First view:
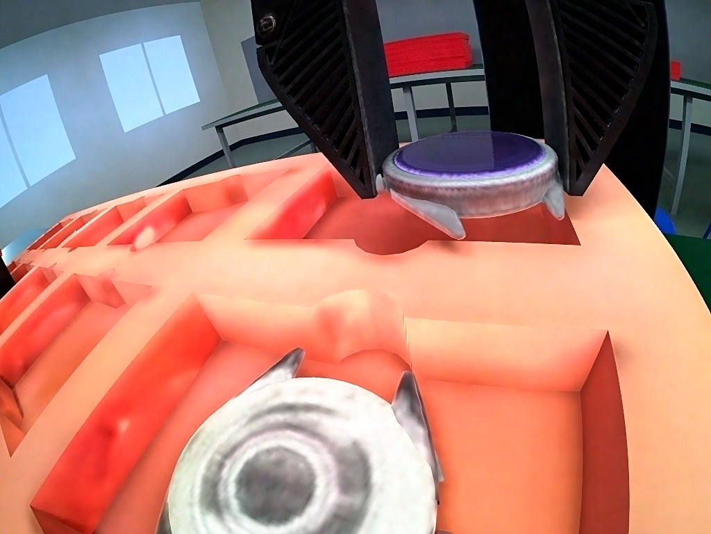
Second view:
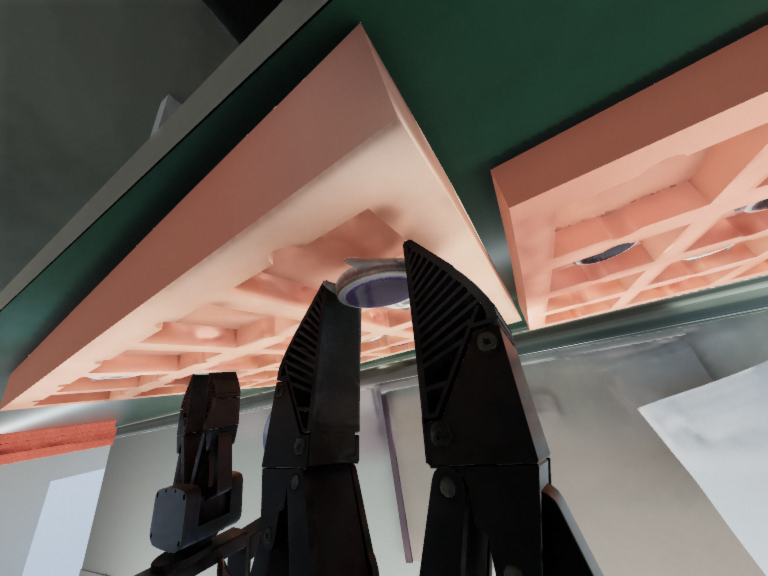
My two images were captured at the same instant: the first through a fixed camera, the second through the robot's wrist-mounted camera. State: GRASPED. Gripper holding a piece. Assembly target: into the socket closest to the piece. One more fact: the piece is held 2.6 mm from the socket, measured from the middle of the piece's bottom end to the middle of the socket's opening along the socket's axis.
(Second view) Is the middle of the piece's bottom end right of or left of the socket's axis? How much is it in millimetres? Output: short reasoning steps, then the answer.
Leading end at (379, 275), socket at (338, 278)
Gap along the axis ≈ 2.6 mm
Pushed straight in, it lands at (378, 270)
Its miss has a component of 40.5 px right
Scale that way ≈ 2.07 px/mm
Offset = 40.5 / 2.07 = 19.6 mm
=> 19.6 mm right
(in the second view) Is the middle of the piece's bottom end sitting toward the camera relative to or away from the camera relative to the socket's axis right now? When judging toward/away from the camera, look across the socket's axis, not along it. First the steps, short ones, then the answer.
The second view: leading end at (379, 275), socket at (338, 278)
The first view: leading end at (472, 188), socket at (411, 186)
Let g be the gap along the axis, d the offset away from the second view's camera, and s the offset to the right in the second view
s ≈ 19.6 mm
In the second view it looks 0.3 mm out along the axis: 0.89 g + 0.45 d - 0.04 s = 0.3
In the first view it looks 14.8 mm across the axis (right is positive): -0.76 d + 0.65 s = 14.8
Solving: g = 2.6 mm, d = -2.7 mm
=> Toward
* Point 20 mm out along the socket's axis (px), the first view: (399, 117)
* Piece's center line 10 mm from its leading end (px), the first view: (468, 149)
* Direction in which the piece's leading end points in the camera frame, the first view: [0.22, 0.80, 0.55]
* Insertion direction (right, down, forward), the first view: [0.22, 0.81, 0.55]
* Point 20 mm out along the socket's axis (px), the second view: (342, 317)
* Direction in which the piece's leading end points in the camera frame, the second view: [-0.17, -0.91, 0.39]
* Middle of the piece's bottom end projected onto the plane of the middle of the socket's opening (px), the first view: (472, 197)
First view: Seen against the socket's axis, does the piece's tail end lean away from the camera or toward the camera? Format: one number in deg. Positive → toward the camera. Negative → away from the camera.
0
